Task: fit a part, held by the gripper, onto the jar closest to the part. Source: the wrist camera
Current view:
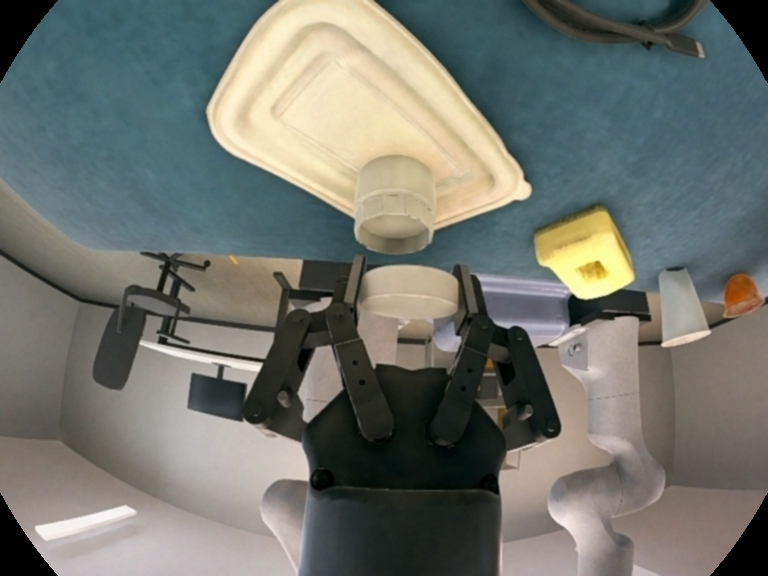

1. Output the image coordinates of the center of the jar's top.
(393, 236)
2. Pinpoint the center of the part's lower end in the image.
(410, 281)
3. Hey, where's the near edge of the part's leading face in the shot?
(412, 264)
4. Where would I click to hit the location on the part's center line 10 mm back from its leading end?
(409, 299)
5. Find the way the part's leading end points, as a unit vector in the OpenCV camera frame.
[0.07, -0.95, 0.30]
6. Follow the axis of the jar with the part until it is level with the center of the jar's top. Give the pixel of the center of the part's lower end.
(411, 239)
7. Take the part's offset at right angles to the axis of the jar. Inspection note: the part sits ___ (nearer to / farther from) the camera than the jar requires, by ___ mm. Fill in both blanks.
Farther from, 3 mm
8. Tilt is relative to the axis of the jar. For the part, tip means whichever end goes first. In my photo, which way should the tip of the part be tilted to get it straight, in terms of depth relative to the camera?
Away from the camera
